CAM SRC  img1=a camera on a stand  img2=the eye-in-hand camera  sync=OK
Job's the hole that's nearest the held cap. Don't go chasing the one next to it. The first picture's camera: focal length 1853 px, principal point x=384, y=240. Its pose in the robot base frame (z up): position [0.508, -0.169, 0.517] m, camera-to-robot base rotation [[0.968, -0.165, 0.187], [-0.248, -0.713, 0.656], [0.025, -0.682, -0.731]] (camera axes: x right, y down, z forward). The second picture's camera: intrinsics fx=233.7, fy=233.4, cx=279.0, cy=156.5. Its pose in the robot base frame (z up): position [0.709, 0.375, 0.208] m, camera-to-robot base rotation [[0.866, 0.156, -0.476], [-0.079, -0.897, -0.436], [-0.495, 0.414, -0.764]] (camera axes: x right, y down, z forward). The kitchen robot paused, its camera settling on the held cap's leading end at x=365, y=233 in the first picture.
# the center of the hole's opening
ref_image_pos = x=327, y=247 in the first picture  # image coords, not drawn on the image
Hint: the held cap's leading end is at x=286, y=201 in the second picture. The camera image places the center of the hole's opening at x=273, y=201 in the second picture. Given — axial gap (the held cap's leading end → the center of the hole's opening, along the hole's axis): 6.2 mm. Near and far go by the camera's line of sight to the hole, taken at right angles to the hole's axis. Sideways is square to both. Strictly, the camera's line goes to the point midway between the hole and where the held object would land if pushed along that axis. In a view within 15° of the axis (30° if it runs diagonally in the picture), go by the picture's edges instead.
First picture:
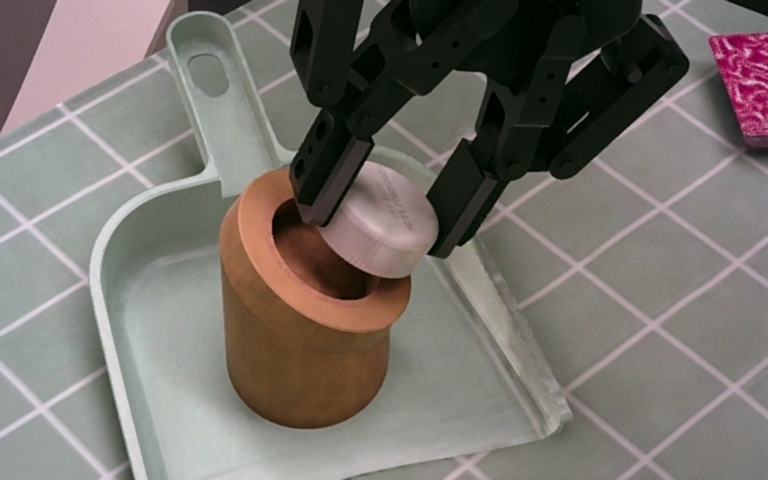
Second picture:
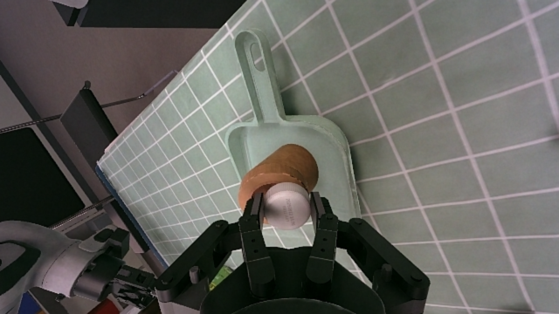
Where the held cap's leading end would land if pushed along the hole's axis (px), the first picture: x=356, y=244
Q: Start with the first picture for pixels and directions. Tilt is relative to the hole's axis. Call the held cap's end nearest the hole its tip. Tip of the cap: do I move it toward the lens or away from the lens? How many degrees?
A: Away from the lens, 6°
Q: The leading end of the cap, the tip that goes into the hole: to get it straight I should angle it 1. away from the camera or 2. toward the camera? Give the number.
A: 1
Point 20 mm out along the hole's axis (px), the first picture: x=358, y=212
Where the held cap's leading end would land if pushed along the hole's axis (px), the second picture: x=286, y=196
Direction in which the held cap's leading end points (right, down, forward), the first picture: [-0.49, 0.69, 0.53]
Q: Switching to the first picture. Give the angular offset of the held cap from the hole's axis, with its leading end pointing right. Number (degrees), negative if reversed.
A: 5
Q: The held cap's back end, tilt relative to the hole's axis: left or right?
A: Left
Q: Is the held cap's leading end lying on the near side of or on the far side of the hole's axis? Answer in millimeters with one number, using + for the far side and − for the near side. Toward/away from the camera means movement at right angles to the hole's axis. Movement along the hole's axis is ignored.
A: 11.3
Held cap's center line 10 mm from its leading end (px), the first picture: x=379, y=213
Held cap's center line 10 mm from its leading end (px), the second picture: x=287, y=208
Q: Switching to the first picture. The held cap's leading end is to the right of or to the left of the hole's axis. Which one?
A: Right
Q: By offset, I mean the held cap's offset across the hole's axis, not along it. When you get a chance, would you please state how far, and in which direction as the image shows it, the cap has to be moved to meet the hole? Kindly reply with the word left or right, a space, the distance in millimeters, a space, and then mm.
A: left 6.5 mm
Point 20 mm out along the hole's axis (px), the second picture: x=273, y=217
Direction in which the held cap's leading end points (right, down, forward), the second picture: [0.00, -0.42, 0.91]
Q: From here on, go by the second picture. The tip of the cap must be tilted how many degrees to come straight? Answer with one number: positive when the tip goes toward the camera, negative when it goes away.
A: +8°
